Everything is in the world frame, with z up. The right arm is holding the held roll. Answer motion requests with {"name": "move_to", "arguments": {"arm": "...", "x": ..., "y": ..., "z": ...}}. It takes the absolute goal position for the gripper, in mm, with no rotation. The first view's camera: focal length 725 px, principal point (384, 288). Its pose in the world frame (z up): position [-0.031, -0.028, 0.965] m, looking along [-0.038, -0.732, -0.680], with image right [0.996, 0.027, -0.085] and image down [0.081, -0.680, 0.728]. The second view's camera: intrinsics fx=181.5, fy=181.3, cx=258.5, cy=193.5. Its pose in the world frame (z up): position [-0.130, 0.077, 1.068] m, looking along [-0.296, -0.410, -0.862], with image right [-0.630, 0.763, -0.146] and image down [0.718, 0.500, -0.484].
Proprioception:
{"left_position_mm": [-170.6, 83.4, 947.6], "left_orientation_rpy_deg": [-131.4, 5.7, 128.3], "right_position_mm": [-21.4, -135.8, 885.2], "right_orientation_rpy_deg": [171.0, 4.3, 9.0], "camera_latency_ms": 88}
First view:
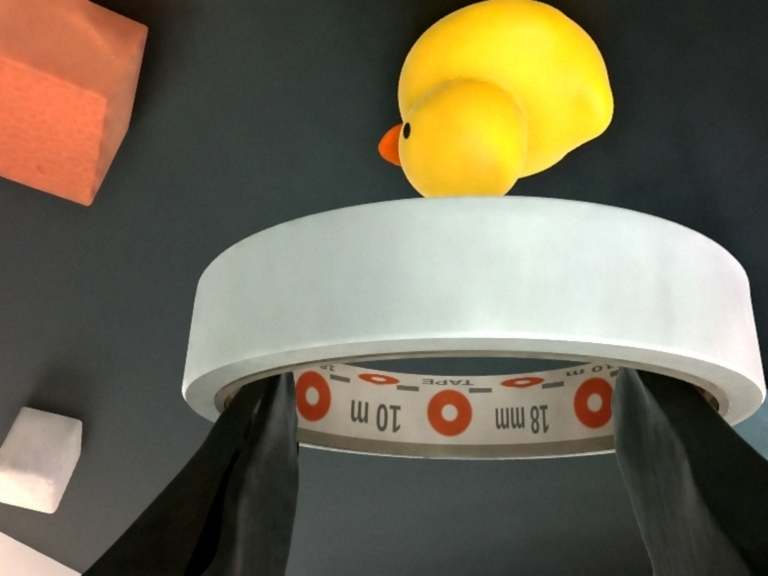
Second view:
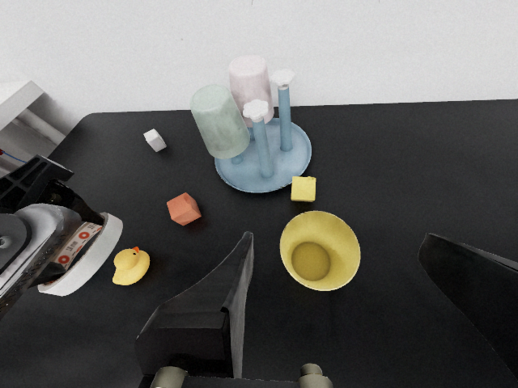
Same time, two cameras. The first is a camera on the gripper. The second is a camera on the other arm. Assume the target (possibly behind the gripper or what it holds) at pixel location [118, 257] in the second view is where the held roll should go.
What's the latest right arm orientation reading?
[171.0, 4.3, 9.0]

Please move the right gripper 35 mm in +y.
{"name": "move_to", "arguments": {"arm": "right", "x": -21.4, "y": -100.8, "z": 885.2}}
